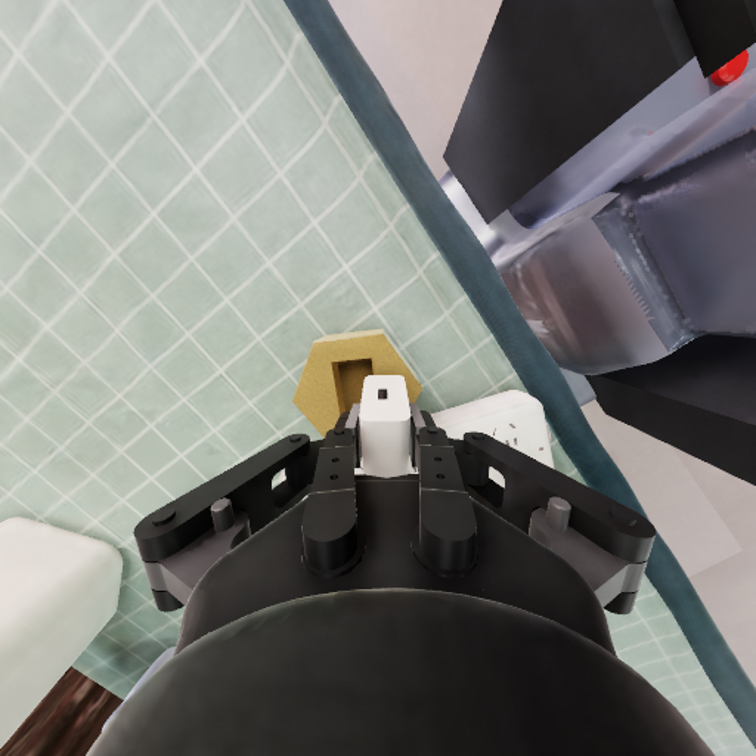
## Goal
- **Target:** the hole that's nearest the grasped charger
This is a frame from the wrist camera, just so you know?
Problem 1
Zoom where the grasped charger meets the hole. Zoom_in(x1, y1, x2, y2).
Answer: zoom_in(290, 320, 450, 480)
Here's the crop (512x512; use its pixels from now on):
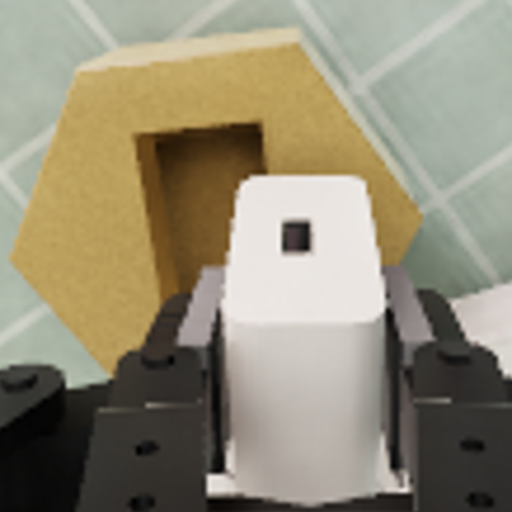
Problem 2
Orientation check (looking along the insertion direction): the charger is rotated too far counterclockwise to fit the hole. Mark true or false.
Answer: False
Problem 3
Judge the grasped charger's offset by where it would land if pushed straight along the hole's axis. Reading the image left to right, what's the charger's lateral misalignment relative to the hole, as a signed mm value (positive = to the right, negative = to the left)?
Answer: +21 mm
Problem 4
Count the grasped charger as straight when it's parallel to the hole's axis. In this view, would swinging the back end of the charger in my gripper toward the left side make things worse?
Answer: No
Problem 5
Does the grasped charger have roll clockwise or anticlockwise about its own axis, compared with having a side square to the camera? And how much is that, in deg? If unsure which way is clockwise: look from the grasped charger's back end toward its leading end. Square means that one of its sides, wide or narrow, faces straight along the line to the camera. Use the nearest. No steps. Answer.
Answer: clockwise, 0.1°
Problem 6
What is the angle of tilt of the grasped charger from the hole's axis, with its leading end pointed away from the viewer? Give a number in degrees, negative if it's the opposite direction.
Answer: -10.8
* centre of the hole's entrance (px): [212, 240]
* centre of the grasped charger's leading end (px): [303, 276]
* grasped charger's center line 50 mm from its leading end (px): [306, 446]
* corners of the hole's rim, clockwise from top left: [132, 134], [260, 120], [287, 338], [168, 349]
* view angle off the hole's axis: 20.7°
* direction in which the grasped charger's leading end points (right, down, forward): [0.02, -0.45, 0.89]
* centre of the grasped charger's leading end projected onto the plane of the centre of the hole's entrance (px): [303, 265]
